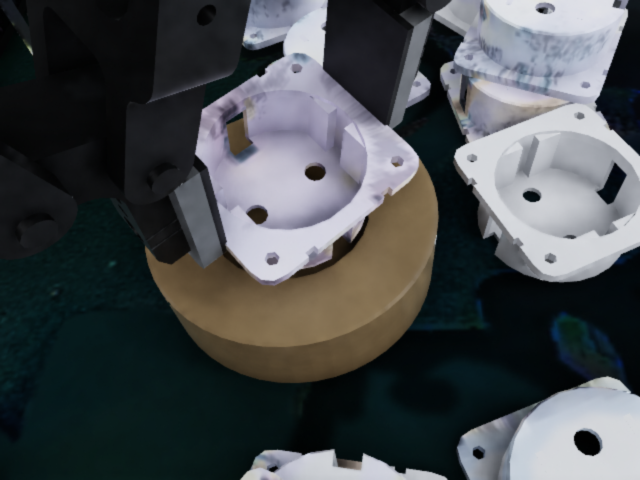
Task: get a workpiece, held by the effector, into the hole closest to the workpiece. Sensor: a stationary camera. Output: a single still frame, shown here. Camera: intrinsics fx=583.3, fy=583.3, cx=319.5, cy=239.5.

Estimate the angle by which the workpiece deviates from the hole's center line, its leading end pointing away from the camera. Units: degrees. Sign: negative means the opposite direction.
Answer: 10.4

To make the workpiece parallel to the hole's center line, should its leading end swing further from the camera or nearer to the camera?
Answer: nearer

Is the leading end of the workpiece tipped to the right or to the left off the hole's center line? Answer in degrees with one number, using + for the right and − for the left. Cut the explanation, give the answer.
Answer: -5.1

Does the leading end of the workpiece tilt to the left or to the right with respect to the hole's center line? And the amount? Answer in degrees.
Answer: left, 5.1°

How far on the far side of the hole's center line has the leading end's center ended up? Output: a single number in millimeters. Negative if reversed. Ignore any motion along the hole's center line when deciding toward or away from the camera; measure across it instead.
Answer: 0
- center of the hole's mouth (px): [289, 209]
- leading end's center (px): [286, 196]
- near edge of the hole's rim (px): [304, 276]
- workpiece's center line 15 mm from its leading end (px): [285, 164]
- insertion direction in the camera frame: [0.09, 0.56, 0.83]
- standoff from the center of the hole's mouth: 6 mm
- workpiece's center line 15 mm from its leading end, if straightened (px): [277, 156]
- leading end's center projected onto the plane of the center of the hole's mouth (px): [289, 209]
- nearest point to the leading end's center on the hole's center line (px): [285, 195]
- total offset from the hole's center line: 0 mm
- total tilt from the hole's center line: 11.6°
